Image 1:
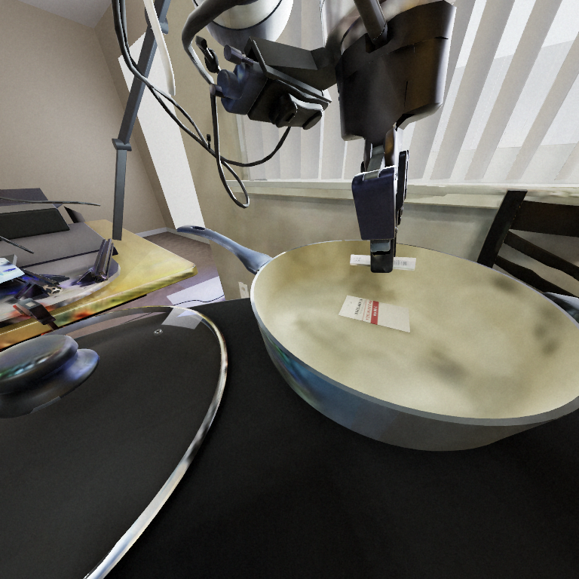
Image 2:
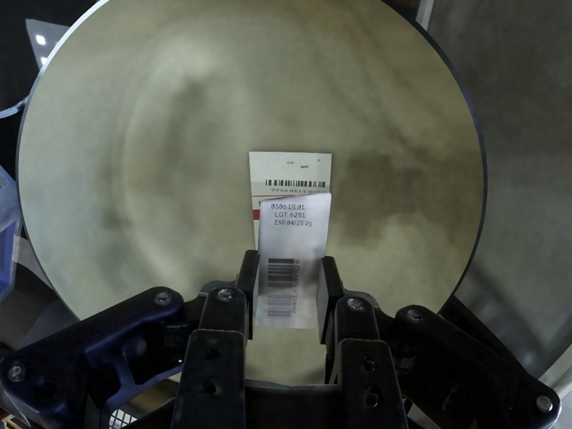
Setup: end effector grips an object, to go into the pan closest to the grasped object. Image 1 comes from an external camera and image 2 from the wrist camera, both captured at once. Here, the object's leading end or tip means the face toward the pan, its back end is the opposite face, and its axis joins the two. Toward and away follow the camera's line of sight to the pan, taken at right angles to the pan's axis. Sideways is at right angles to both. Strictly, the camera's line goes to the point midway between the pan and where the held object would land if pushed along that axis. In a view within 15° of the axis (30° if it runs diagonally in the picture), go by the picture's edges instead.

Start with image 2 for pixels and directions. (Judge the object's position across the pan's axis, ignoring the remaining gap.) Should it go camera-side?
No.

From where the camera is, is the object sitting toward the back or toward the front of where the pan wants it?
front

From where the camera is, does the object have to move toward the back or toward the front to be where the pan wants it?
back

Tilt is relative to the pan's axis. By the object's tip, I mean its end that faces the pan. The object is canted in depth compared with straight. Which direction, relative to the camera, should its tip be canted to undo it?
Toward the camera

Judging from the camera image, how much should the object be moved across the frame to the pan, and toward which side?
27.7 mm toward the left

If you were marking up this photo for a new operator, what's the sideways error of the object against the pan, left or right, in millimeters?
Right, 27.7 mm

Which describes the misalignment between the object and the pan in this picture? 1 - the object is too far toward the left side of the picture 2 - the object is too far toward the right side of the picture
2
